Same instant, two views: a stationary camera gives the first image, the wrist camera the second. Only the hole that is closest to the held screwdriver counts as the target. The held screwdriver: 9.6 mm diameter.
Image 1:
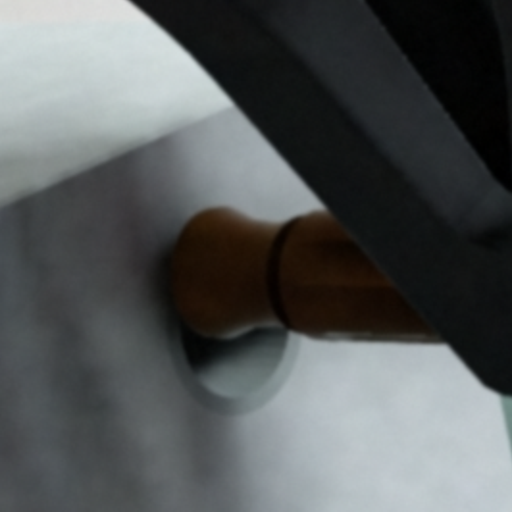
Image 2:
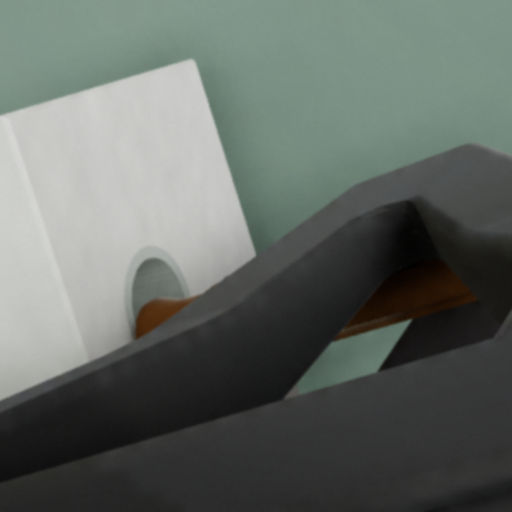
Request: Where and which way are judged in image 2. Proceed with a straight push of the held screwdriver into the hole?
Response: Not yet. Tilt the held screwdriver's rear end 5° toward the bottom of the picture, pivoting on its leading end. Shift the held screwdriver 4 mm toward the top of the picture and 4 mm further from the camera. Then push it straight in.
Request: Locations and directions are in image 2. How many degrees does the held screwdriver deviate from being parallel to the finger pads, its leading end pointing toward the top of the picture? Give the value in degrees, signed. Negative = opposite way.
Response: 0
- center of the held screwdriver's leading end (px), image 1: (209,271)
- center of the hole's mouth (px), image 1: (235,320)
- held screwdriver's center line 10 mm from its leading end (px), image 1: (315,274)
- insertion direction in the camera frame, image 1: [-0.74, 0.00, 0.68]
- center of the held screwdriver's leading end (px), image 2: (158,344)
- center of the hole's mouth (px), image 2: (160,307)
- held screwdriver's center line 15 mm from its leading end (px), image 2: (279,307)
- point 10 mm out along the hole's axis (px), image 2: (238,291)
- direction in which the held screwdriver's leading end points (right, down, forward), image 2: [-0.87, 0.33, 0.37]
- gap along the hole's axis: 1 mm
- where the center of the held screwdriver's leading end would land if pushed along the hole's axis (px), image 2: (147,346)
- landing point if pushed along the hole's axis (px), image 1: (195,271)
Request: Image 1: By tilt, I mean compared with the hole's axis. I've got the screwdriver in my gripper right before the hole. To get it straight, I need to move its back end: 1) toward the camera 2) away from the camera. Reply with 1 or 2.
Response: 1
